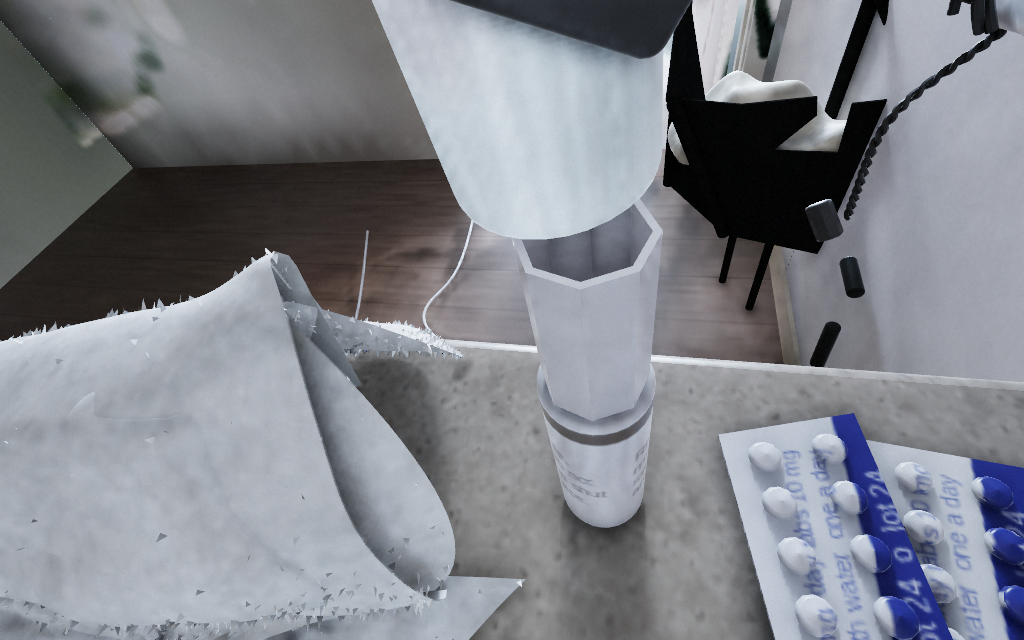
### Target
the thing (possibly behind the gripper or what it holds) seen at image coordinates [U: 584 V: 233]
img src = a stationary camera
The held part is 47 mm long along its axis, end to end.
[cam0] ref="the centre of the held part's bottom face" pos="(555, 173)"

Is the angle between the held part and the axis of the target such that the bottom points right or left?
right
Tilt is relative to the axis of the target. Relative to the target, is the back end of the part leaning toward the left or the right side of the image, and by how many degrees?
Toward the left side, 3.9 degrees
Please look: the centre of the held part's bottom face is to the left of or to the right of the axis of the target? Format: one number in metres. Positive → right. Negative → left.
-0.0036
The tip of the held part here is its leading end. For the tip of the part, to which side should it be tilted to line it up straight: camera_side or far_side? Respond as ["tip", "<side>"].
["tip", "camera_side"]
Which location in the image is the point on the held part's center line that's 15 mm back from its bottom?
(535, 74)
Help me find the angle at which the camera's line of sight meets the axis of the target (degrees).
48.2°
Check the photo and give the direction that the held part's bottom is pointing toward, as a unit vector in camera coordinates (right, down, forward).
[0.24, 0.58, 0.78]
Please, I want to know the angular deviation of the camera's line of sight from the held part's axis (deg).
53.1°
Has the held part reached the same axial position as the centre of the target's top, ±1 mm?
no
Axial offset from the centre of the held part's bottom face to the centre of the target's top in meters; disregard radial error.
0.0122 m
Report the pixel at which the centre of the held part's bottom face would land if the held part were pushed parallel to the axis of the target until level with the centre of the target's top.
(563, 235)
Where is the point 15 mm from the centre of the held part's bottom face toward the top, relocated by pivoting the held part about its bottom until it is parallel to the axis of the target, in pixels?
(543, 69)
